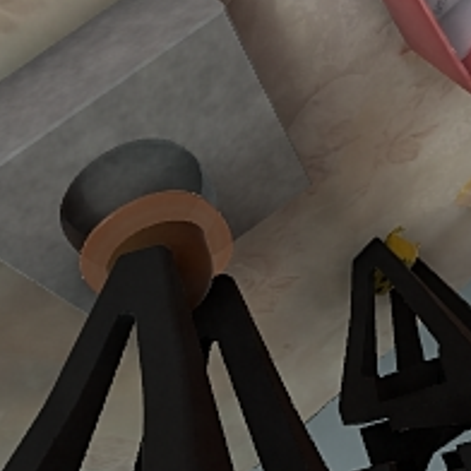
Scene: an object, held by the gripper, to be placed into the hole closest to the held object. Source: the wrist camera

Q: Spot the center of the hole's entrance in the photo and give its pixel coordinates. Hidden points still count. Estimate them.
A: [148, 210]
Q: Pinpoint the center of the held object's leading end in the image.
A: [164, 252]
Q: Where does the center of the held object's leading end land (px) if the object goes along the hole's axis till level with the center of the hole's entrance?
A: [154, 232]
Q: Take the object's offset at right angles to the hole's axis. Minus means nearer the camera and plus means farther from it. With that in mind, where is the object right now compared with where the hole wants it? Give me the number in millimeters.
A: +9.2 mm
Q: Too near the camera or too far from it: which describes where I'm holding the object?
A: Too far from it.
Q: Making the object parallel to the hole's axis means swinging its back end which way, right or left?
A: right
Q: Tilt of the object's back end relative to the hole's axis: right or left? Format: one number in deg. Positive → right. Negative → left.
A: -3
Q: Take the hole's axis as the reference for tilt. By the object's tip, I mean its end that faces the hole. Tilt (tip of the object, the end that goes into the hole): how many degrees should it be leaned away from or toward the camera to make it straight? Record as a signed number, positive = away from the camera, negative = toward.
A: 2°
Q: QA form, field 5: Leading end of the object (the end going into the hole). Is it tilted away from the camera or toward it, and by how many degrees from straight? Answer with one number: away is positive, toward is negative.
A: -2°
